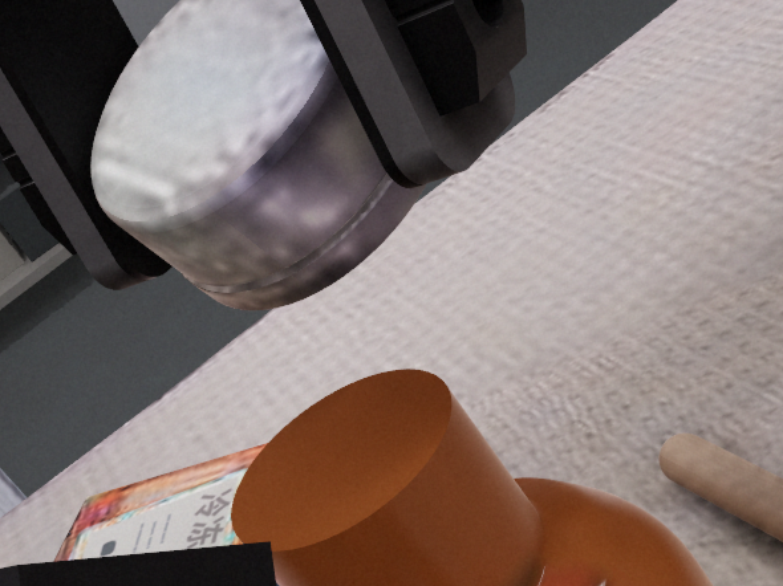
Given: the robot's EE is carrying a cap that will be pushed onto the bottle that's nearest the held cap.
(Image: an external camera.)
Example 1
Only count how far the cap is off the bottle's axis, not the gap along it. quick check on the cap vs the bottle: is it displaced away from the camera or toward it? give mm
away from the camera, 1.3 mm
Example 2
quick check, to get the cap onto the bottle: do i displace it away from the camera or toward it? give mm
toward the camera, 1.3 mm
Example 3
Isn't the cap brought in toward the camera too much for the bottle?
No
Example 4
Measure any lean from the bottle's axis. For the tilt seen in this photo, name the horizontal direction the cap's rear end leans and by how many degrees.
Left, 13°
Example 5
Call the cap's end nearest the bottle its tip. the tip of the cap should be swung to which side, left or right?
left
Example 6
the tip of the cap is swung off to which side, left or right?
right
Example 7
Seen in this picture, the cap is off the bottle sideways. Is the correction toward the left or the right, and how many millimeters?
Toward the left, 18.5 mm
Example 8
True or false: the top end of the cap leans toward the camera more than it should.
True
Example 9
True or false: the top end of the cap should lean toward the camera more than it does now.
False
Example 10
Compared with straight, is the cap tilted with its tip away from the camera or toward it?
It's tilted with its tip away from the camera.
